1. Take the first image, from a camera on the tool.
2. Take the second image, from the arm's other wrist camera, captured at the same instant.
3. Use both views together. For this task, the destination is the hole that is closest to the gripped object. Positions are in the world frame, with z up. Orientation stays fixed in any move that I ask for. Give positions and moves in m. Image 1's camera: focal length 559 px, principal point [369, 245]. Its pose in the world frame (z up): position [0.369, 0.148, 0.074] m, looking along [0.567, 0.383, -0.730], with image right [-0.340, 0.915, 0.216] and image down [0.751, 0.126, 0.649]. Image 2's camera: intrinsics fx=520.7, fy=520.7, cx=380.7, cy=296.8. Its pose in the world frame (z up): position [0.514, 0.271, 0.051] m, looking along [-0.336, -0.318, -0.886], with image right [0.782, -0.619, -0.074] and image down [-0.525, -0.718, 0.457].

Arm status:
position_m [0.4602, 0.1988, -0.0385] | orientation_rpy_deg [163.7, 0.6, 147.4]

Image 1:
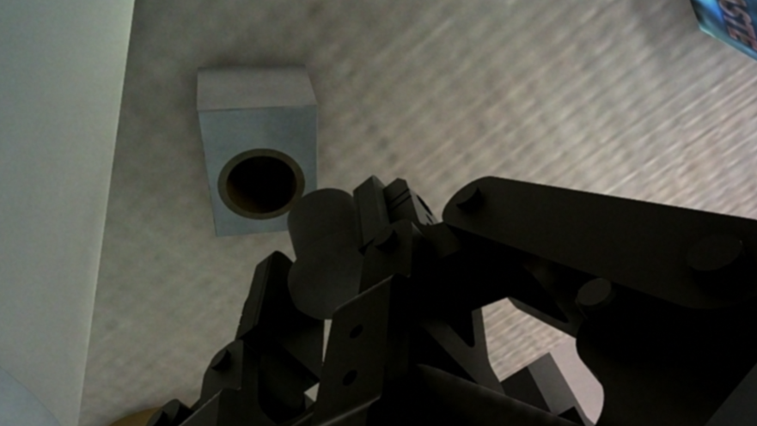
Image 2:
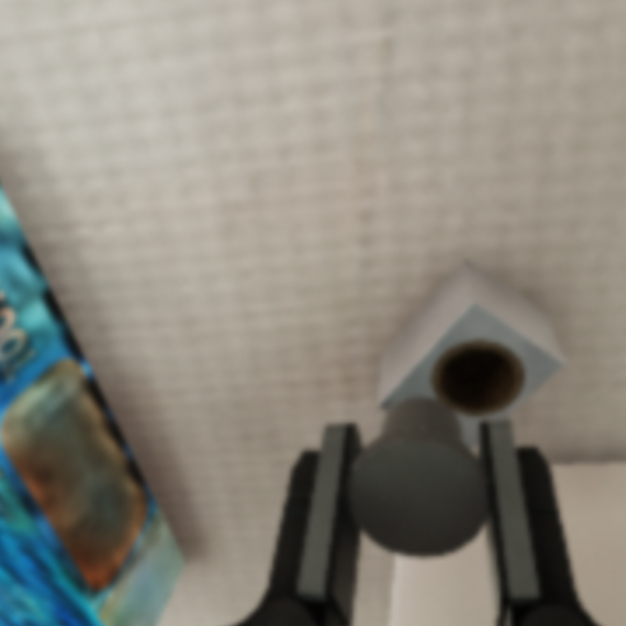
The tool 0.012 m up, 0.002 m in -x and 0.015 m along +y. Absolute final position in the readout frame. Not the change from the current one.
[0.4582, 0.2138, -0.0265]
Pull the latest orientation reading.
[163.7, 0.6, 147.4]
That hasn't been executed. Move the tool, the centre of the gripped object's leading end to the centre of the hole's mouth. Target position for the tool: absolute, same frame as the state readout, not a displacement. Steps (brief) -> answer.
Now at [0.4602, 0.1988, -0.0385]
Move by [0.0117, -0.0128, -0.0272]
x: 0.4602 + 0.0117 = 0.4719
y: 0.1988 - 0.0128 = 0.1860
z: -0.0385 - 0.0272 = -0.0657
Answer: [0.4719, 0.1860, -0.0657]
